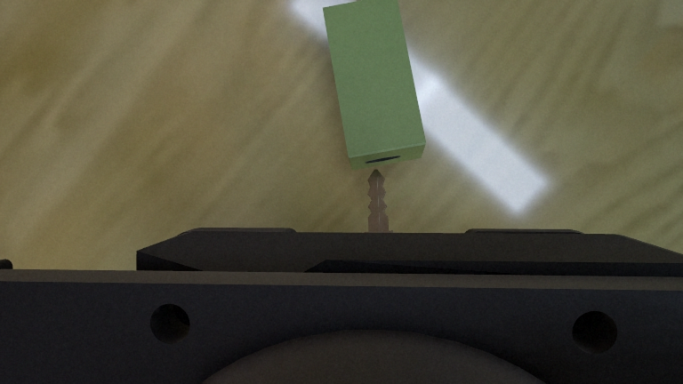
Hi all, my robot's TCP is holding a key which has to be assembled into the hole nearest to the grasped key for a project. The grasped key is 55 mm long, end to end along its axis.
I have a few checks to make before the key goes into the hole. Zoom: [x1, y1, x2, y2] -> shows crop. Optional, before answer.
[310, 120, 440, 250]
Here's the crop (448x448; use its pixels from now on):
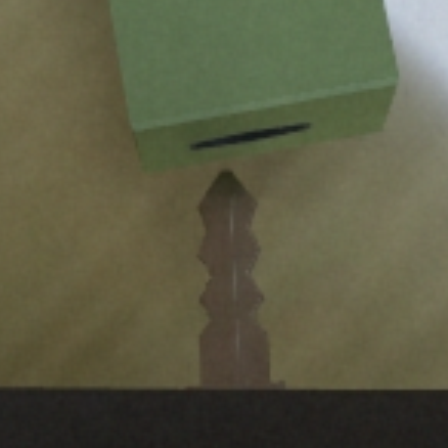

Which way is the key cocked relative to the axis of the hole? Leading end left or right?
right

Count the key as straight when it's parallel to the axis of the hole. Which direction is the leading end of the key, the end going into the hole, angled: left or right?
right

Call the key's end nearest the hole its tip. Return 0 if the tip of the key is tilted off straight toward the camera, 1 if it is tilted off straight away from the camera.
1
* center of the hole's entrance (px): (250, 136)
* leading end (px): (225, 171)
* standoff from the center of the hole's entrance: 0.003 m
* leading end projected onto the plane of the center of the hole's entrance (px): (220, 141)
